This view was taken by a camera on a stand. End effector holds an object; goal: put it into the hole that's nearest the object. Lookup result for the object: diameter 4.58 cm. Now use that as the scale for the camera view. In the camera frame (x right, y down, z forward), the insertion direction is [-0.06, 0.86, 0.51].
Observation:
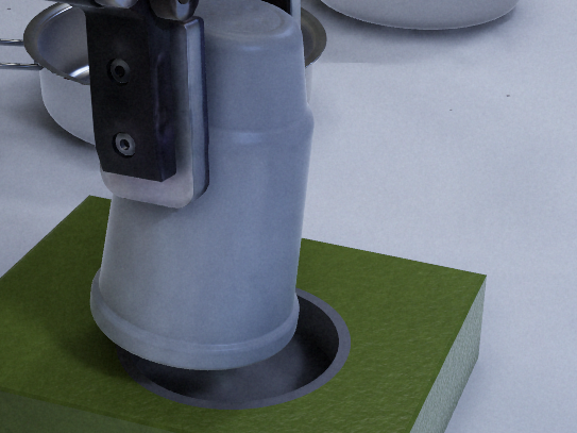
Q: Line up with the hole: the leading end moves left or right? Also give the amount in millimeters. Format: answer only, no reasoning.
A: right, 8.9 mm
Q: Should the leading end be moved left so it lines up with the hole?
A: no
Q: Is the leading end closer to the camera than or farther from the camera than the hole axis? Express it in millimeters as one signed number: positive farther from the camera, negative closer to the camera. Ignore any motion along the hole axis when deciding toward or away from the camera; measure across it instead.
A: -0.4
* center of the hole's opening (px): [234, 339]
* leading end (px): [194, 313]
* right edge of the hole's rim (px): [338, 336]
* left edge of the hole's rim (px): [128, 341]
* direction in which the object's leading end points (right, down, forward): [-0.19, 0.86, 0.48]
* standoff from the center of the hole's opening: 7.5 mm
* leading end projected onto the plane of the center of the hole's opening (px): [195, 341]
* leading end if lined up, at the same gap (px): [234, 311]
